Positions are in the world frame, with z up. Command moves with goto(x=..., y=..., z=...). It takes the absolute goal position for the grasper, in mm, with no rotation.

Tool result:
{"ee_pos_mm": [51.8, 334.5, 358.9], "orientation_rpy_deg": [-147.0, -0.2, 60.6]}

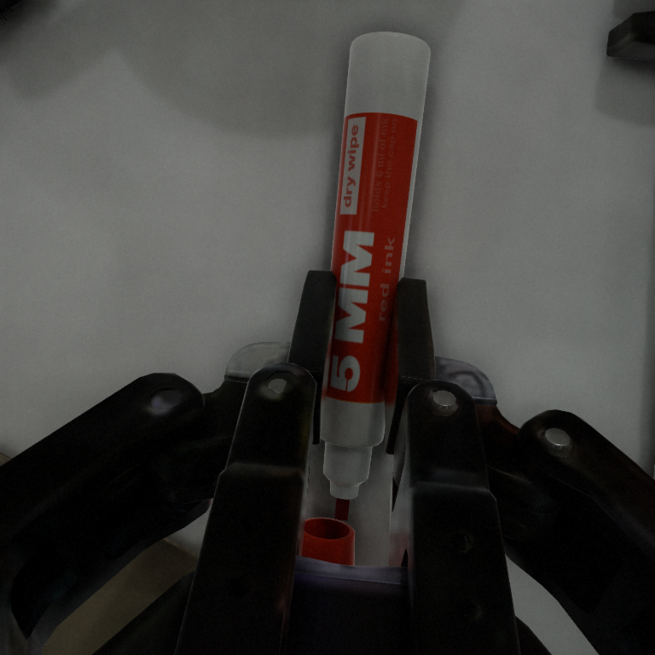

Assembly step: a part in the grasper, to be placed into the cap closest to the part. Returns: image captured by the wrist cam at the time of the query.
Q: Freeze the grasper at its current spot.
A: goto(x=51.8, y=334.5, z=358.9)
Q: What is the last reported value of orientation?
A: [-147.0, -0.2, 60.6]
